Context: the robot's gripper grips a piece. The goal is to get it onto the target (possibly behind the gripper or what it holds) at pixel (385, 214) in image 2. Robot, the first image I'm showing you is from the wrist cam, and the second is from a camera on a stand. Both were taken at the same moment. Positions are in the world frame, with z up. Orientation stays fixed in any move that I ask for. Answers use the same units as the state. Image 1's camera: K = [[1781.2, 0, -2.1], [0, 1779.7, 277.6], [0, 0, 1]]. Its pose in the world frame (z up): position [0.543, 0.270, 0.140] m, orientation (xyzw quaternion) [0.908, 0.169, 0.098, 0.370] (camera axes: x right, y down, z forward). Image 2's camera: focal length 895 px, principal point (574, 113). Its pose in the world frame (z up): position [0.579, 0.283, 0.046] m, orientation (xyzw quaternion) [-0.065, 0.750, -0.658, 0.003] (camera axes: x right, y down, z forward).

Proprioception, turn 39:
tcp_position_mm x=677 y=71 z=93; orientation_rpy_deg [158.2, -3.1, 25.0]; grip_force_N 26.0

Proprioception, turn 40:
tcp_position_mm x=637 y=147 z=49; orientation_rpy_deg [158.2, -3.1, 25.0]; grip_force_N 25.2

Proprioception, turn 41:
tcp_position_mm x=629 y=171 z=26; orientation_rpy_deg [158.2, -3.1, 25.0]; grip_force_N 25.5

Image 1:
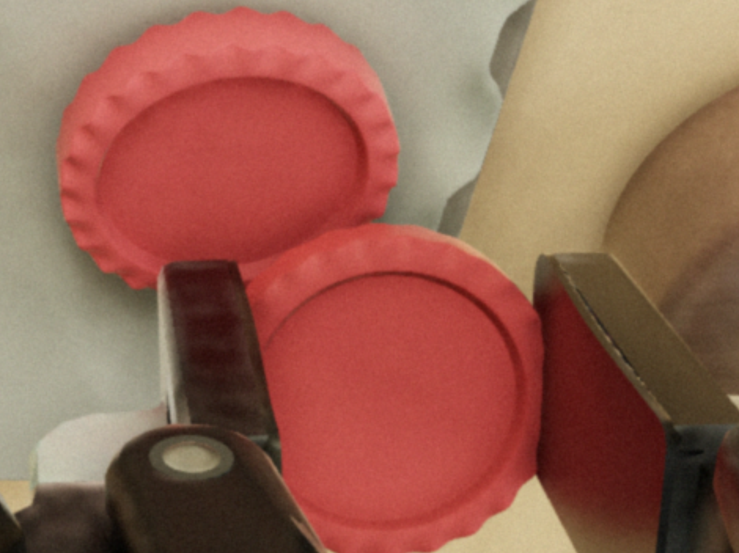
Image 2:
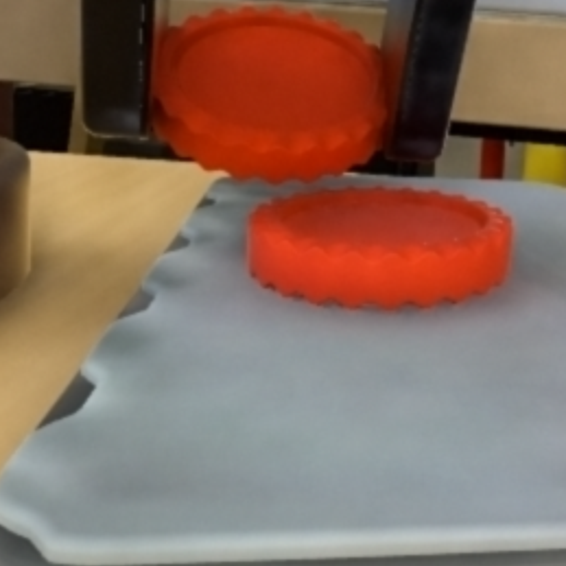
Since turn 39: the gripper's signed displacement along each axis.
x=-48 y=100 z=-67

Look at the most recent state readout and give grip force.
25.5 N

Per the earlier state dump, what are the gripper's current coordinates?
x=629 y=171 z=26
